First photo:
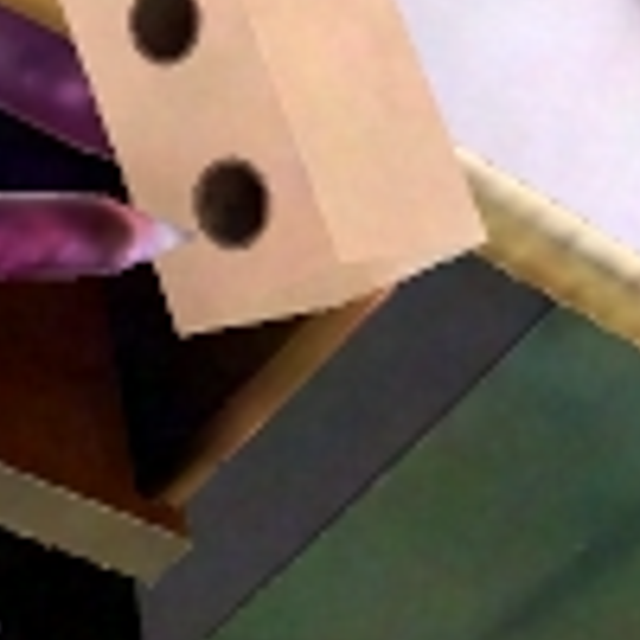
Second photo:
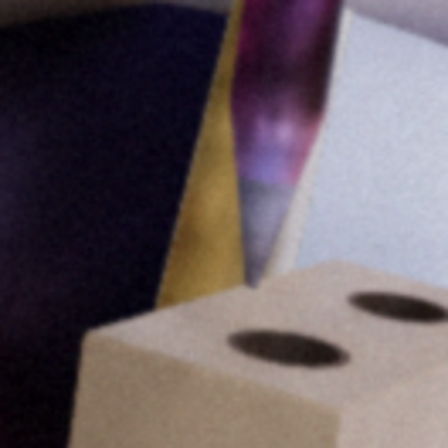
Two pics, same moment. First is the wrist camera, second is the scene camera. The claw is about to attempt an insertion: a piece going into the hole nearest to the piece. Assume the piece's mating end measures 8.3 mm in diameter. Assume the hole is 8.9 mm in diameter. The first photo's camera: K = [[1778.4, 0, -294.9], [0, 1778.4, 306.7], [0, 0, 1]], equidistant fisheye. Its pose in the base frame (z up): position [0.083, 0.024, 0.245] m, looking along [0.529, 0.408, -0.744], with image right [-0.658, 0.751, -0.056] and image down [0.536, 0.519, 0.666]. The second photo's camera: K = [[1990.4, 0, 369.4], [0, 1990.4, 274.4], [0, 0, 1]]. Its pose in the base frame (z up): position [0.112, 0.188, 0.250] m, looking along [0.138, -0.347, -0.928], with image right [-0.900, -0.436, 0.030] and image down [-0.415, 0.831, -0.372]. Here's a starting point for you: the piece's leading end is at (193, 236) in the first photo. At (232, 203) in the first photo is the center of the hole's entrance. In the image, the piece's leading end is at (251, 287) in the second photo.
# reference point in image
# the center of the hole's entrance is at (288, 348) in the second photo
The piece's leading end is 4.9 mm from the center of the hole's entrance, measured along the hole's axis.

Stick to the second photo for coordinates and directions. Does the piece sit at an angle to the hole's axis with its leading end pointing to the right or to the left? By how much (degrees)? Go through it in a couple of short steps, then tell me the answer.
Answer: Leading end at (251, 287)
10 mm back along its center line: (269, 167)
If it were straight, that would be at (269, 169)
The difference has a component of 0.5 px to the left
At about 12.29 px/mm, that's 0.5 / 12.29 = 0.0 mm
Its tail end leans asin(0.0 / 10) = 0° that way
Answer: 0 degrees
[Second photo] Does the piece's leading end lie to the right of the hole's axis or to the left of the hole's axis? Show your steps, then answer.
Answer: Leading end at (251, 287), hole at (288, 348)
Gap along the axis ≈ 4.9 mm
Pushed straight in, it lands at (242, 343)
Its miss has a component of 46.4 px to the left
Scale that way ≈ 12.03 px/mm
Offset = 46.4 / 12.03 = 3.9 mm
Answer: Left
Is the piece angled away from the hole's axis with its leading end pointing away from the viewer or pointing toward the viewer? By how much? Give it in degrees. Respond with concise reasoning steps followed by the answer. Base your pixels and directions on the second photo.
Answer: If it were straight, the piece would be seen about 76° from end-on
It's seen about 82° from end-on
Its tail end leans 82 - 76 = 6° away from the viewer, so its leading end points toward the viewer
Answer: 6 degrees toward
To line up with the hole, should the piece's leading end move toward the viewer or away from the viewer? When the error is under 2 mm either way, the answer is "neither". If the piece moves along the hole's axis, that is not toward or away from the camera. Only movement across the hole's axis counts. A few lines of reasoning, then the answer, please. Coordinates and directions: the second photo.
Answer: The second photo: leading end at (251, 287), hole at (288, 348)
The first photo: leading end at (193, 236), hole at (232, 203)
Let g be the gap along the axis, d the offset away from the second photo's camera, and s the offset to the right in the second photo
s ≈ -3.9 mm
In the second photo it looks 4.5 mm out along the axis: 0.96 g + 0.27 d = 4.5
In the first photo it looks 3.2 mm across the axis (down is positive): -0.72 d - 0.7 s = 3.2
Solving: g = 4.9 mm, d = -0.7 mm
Answer: neither
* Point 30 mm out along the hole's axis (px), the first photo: (63, 219)
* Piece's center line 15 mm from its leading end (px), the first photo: (101, 235)
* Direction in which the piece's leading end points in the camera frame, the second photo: [-0.15, 0.98, 0.13]
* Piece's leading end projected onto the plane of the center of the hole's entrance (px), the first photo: (217, 233)
